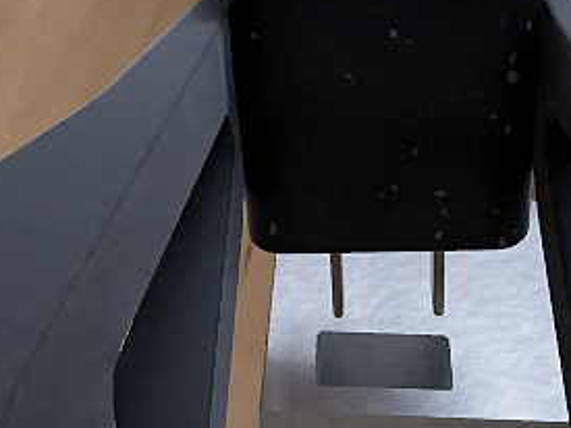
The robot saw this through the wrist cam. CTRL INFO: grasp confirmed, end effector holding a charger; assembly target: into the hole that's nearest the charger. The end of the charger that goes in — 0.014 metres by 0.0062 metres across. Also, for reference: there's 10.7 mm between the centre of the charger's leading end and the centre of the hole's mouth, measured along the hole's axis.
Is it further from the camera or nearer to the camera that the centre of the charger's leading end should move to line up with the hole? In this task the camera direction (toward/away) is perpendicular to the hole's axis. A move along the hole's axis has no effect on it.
further
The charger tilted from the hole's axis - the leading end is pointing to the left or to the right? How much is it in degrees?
right, 3°
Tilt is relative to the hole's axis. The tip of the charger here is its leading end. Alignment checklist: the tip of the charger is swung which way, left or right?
right
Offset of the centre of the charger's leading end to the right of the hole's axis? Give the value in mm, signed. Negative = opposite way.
0
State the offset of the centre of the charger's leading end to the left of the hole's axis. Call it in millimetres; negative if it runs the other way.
0
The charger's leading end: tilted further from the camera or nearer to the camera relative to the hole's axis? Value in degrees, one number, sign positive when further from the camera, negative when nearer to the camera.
1
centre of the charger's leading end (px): (387, 302)
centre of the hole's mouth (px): (383, 359)
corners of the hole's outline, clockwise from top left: (316, 330), (448, 335), (454, 390), (314, 385)
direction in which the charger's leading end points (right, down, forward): [0.05, 0.85, 0.53]
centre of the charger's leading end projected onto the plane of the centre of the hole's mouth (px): (384, 363)
